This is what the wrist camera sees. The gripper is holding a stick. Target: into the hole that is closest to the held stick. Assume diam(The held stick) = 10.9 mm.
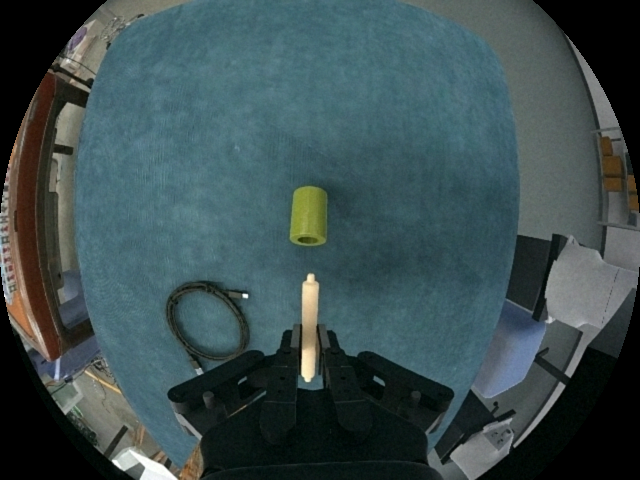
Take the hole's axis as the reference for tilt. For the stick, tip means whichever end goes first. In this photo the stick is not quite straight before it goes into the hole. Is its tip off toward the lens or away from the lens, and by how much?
Toward the lens, 29°
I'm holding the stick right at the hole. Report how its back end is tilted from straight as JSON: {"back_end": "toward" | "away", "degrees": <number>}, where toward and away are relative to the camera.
{"back_end": "away", "degrees": 29}
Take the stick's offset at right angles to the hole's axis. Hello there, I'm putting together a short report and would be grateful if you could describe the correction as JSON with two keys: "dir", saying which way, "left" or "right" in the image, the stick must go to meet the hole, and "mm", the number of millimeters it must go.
{"dir": "left", "mm": 3.0}
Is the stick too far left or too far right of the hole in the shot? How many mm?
Right, 3.0 mm
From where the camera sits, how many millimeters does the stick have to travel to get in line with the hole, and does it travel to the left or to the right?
3.0 mm, to the left
